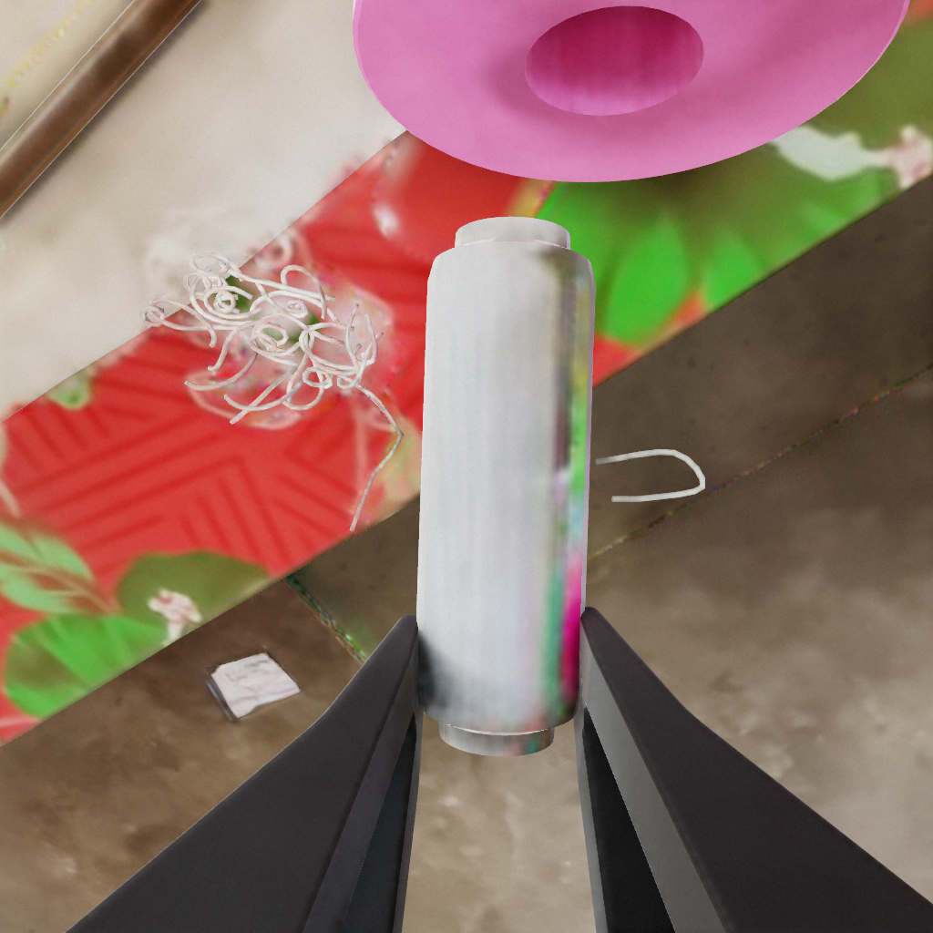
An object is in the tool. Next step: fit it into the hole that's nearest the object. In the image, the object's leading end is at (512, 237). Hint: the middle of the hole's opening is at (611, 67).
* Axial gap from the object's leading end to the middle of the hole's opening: 28 mm
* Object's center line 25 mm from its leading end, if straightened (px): (508, 397)
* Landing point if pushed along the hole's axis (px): (517, 60)

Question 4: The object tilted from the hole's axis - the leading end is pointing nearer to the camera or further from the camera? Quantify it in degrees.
3° nearer

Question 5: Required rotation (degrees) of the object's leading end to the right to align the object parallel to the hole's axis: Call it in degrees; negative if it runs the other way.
0
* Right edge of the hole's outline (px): (702, 63)
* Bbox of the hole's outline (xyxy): [524, 6, 704, 115]

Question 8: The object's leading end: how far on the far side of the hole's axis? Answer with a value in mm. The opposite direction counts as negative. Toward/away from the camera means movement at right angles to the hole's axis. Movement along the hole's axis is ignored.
-3
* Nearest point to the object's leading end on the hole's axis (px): (608, 242)
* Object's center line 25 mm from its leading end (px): (507, 398)
